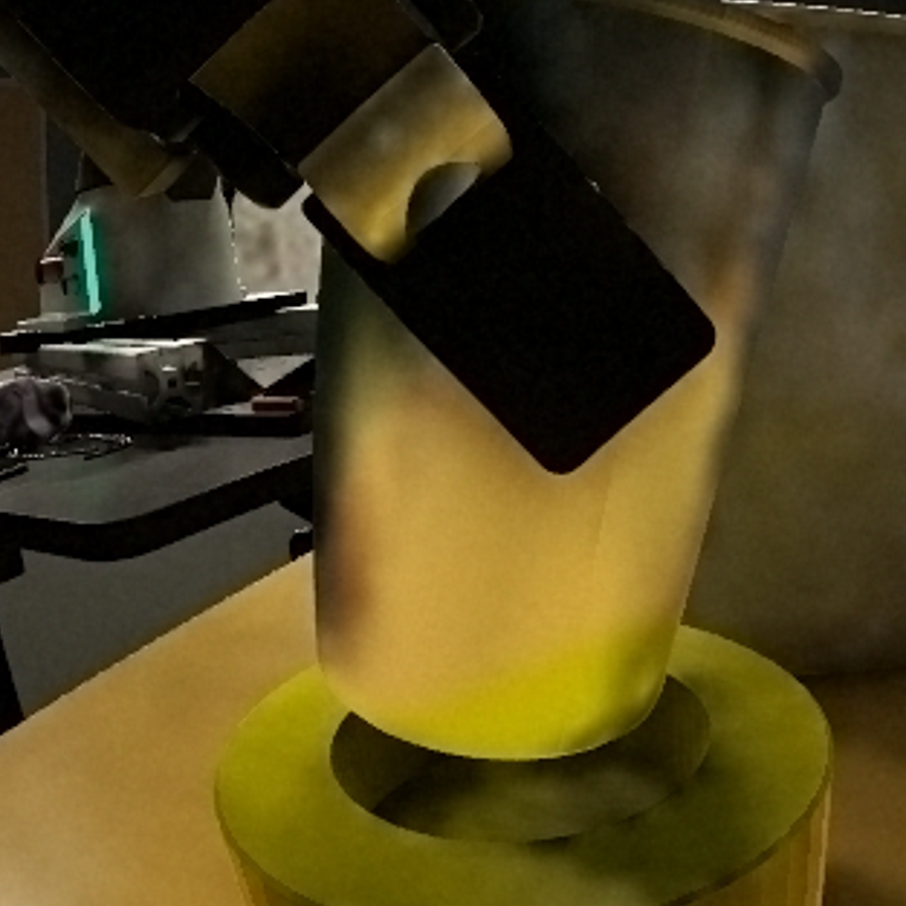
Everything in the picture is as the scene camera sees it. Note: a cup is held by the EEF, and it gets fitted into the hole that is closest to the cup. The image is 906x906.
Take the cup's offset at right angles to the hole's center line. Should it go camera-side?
Yes.
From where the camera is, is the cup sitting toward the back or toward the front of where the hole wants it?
back
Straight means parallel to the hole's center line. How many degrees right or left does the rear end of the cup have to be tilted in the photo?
10.3° left.
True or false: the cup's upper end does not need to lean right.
true
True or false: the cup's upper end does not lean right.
false
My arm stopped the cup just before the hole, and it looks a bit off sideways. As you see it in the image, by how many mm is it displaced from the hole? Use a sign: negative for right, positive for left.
+3.9 mm
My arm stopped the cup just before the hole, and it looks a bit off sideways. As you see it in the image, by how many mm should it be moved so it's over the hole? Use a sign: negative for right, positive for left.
-3.9 mm
